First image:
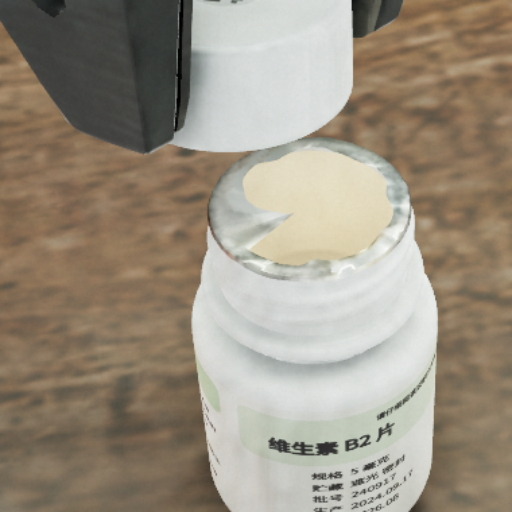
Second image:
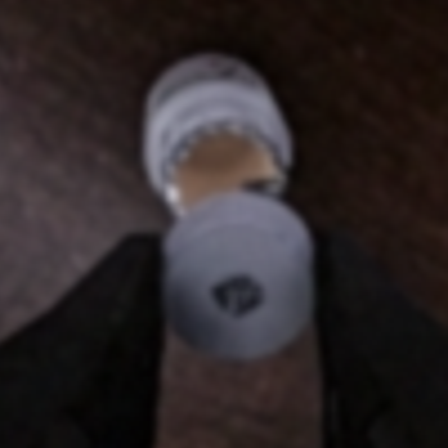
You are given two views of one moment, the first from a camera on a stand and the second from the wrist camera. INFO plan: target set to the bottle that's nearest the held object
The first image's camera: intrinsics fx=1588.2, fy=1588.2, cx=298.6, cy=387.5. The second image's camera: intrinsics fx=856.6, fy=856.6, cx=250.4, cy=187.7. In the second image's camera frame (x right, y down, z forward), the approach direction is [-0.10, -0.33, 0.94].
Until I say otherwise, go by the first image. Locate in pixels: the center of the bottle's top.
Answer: [309, 203]
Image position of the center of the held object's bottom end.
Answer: [232, 83]
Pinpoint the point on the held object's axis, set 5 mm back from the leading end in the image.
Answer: [230, 42]
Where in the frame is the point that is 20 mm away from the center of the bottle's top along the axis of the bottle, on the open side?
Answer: [302, 59]
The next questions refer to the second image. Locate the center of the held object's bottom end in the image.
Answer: [238, 259]
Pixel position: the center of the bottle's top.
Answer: [224, 182]
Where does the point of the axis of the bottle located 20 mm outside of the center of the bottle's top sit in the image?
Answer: [234, 223]
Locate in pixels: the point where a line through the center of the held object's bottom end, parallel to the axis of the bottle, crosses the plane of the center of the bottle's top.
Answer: [233, 232]
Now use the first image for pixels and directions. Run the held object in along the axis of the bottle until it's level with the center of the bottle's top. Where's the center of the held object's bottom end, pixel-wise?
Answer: [240, 166]
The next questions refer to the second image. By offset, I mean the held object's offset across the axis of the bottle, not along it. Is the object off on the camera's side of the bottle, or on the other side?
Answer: the other side
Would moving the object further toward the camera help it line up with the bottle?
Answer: Yes
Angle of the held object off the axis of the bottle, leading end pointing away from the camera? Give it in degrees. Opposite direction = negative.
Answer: -3
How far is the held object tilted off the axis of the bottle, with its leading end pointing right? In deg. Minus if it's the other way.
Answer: 6
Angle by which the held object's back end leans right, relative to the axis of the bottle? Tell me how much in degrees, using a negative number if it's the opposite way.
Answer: -6
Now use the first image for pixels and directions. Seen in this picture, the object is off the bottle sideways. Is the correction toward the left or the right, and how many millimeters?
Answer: Toward the right, 7.4 mm
